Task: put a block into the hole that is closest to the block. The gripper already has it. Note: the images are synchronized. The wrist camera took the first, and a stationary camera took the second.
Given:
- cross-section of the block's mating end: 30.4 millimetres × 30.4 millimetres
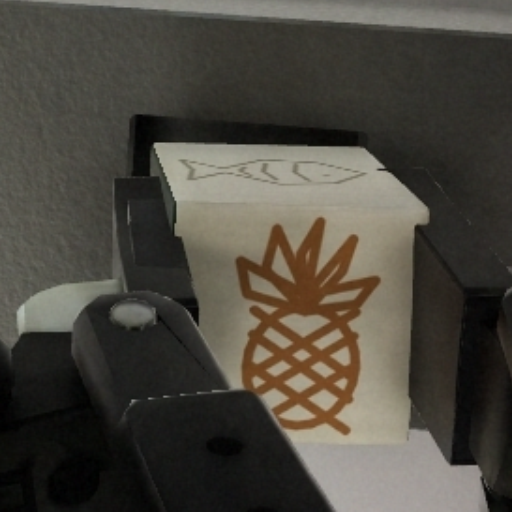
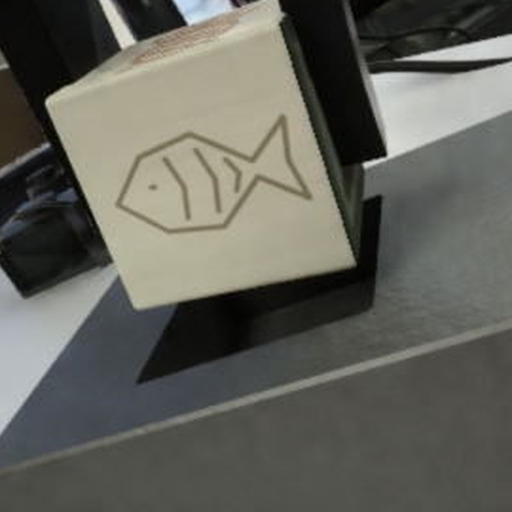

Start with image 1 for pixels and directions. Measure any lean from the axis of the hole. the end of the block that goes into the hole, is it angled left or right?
left

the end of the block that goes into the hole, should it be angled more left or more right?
right

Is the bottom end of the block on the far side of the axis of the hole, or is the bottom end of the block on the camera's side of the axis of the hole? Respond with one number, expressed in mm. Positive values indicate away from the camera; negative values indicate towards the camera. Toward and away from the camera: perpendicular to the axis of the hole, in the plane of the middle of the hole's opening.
0

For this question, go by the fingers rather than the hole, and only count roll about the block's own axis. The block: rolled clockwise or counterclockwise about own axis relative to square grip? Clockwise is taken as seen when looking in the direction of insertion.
Clockwise

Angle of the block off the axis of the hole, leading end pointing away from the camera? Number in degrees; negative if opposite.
-1.5

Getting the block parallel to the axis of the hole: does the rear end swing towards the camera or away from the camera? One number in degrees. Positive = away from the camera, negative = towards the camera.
-1.5
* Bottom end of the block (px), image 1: (252, 247)
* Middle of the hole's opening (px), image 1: (238, 237)
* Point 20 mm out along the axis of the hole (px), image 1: (238, 279)
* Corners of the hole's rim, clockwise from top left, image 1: (129, 113), (369, 132), (346, 359), (115, 336)
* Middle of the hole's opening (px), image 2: (269, 281)
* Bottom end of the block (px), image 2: (260, 238)
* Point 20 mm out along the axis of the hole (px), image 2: (204, 164)
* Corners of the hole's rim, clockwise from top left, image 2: (200, 262), (382, 193), (374, 309), (133, 386)
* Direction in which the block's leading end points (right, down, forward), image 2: [0.33, 0.90, 0.29]
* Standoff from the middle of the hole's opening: 7 mm
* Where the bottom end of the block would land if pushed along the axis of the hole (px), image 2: (280, 275)
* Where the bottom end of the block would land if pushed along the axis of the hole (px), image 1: (251, 234)
